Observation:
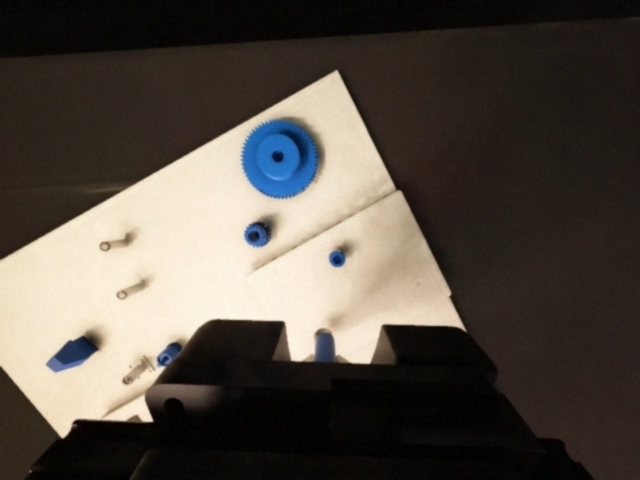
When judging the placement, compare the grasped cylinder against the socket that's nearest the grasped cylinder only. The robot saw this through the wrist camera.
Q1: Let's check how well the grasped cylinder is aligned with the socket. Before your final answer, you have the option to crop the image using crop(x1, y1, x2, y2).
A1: crop(270, 300, 370, 400)
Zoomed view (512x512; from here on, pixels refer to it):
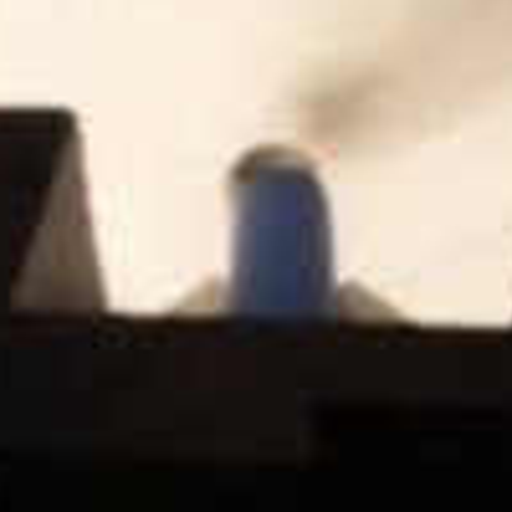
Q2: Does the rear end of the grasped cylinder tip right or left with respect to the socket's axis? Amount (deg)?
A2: left, 4°
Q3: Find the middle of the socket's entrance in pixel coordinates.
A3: (274, 190)
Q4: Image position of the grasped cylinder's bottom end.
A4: (281, 212)
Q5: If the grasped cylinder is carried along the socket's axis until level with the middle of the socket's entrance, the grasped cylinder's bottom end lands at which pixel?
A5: (275, 163)
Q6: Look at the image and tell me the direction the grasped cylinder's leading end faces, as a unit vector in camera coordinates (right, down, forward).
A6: [0.02, -0.11, 0.99]
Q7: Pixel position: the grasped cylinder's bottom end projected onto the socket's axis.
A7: (281, 240)
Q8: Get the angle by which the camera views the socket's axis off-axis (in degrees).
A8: 31°
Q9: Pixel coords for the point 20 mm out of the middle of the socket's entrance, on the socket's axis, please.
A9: (284, 263)
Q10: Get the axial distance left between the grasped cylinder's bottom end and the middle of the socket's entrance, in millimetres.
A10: 14 mm
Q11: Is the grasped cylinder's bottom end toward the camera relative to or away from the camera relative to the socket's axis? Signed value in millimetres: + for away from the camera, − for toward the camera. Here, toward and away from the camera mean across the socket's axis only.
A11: -5
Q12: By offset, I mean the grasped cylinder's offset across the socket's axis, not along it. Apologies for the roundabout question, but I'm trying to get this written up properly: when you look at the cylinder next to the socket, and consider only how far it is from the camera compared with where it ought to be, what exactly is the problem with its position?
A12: It's too close to the camera
